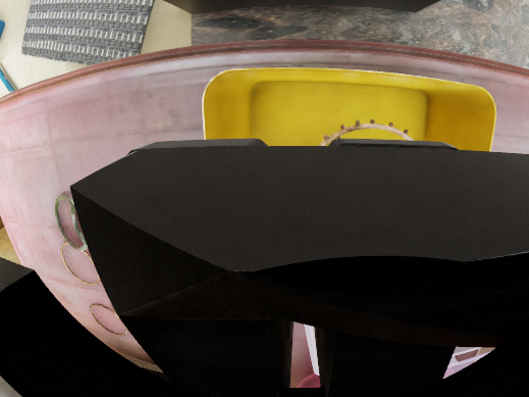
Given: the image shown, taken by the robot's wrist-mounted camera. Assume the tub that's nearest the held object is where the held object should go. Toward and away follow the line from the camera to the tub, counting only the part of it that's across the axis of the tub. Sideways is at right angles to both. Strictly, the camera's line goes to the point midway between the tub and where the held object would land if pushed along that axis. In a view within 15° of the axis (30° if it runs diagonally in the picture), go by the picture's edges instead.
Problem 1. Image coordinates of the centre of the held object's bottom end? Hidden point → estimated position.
(366, 189)

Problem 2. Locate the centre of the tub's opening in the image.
(359, 173)

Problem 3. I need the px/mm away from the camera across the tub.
2.2

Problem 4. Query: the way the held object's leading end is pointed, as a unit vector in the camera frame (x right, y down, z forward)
[-0.07, -0.38, 0.92]

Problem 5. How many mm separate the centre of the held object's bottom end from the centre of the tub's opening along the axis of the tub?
4 mm

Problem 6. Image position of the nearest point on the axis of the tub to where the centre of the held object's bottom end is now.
(361, 177)

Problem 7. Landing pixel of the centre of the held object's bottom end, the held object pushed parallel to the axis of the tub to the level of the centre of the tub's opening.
(365, 186)

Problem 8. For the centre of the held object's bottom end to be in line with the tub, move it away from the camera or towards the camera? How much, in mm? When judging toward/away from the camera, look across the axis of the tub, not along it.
6 mm towards

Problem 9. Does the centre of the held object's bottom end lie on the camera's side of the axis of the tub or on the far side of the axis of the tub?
Far side

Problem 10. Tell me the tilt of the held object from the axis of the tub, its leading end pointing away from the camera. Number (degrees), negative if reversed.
-1.0
